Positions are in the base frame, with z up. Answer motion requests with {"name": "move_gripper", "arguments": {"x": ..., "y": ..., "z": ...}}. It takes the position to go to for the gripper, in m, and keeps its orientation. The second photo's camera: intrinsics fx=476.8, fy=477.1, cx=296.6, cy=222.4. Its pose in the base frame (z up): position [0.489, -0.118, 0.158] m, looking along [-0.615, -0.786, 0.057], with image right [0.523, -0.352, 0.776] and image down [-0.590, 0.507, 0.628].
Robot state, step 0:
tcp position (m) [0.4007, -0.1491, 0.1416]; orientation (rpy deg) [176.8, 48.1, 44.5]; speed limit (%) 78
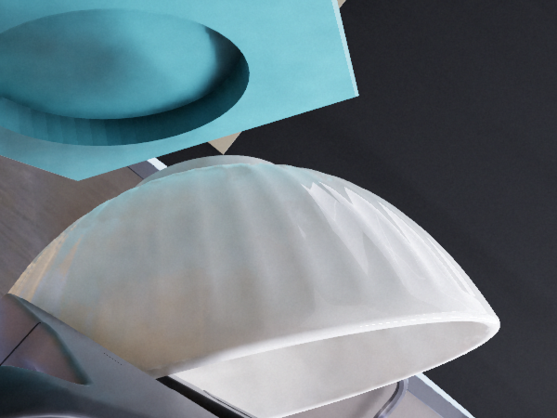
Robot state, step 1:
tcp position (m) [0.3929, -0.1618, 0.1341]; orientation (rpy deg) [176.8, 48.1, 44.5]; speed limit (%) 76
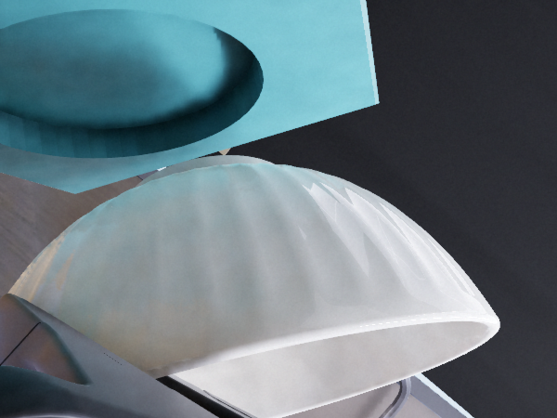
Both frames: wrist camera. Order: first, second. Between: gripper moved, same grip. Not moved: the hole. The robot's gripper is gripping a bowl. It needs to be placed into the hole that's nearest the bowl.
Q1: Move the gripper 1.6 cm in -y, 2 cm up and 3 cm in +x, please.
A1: {"name": "move_gripper", "arguments": {"x": 0.4229, "y": -0.1778, "z": 0.1541}}
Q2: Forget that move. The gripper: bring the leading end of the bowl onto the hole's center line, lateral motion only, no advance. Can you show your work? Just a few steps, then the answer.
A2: Now at [0.3929, -0.1618, 0.1341]
Move by [0.0148, 0.0296, -0.0148]
x: 0.3929 + 0.0148 = 0.4077
y: -0.1618 + 0.0296 = -0.1322
z: 0.1341 - 0.0148 = 0.1193
Answer: {"name": "move_gripper", "arguments": {"x": 0.4077, "y": -0.1322, "z": 0.1193}}
